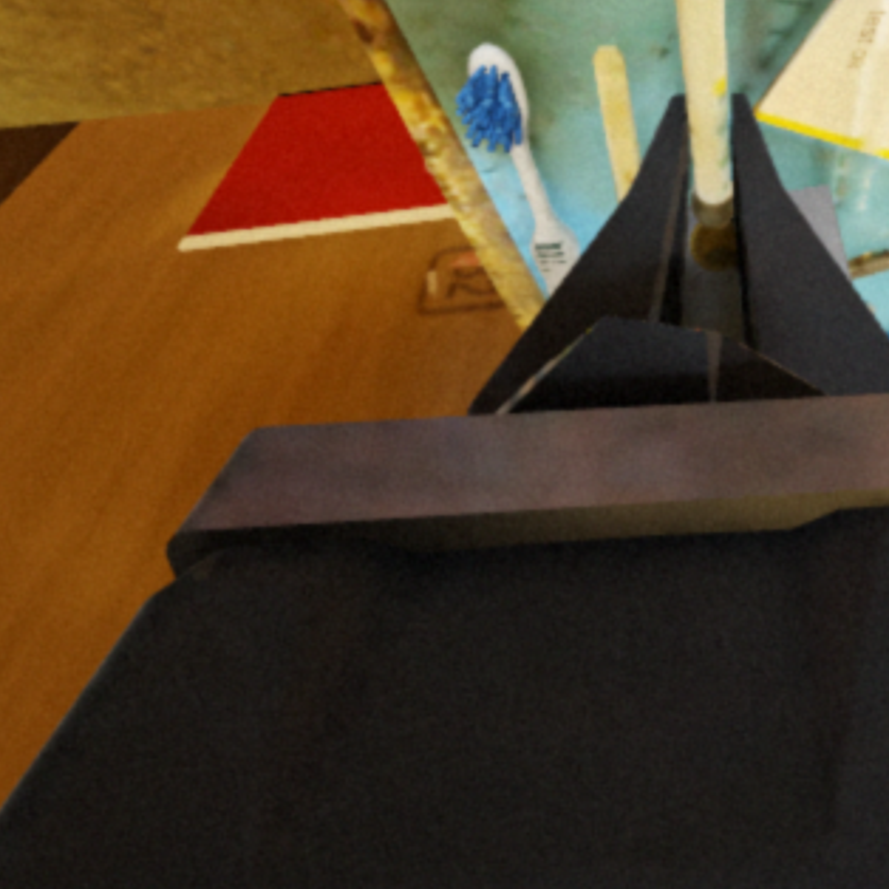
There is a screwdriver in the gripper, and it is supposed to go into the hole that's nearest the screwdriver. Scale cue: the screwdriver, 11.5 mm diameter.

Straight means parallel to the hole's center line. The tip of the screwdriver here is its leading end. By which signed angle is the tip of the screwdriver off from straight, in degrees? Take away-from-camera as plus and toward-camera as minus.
-6.2°
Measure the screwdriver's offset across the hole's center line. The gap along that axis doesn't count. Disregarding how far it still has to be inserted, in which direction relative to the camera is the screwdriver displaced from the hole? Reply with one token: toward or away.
away
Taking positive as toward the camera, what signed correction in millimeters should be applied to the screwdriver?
+6.2 mm
